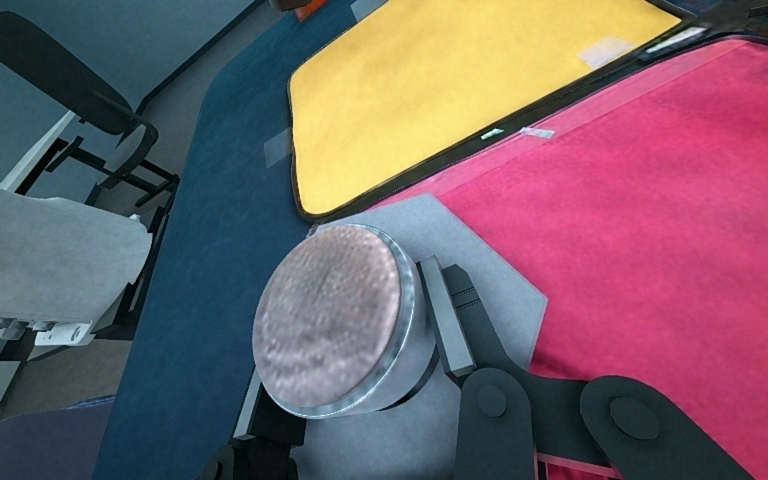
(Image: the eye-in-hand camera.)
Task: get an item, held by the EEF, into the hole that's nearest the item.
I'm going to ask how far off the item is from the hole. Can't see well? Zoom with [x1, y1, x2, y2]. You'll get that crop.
[240, 160, 520, 440]
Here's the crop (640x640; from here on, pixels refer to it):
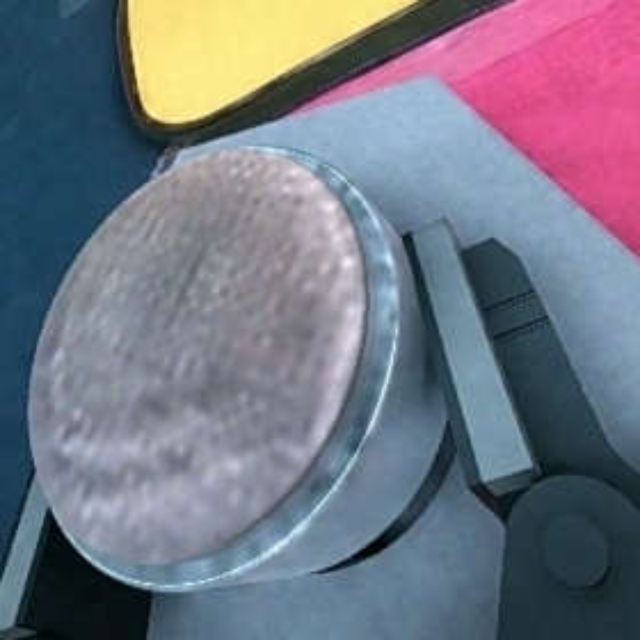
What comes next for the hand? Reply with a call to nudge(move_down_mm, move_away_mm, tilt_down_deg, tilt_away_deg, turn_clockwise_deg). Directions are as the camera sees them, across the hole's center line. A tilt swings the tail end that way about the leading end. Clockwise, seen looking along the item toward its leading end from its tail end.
nudge(-0.2, 2.7, 4, -2, 0)
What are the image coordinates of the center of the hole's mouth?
(298, 369)
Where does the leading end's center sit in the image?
(284, 366)
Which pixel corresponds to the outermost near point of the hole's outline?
(466, 415)
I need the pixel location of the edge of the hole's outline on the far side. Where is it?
(173, 334)
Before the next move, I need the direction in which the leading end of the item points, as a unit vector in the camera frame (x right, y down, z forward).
[0.43, 0.47, 0.77]
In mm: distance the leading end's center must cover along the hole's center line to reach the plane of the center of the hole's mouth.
10 mm
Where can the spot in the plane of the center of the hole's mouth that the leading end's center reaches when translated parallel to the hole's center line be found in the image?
(310, 373)
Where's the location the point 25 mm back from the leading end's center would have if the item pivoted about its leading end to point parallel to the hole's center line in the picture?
(192, 341)
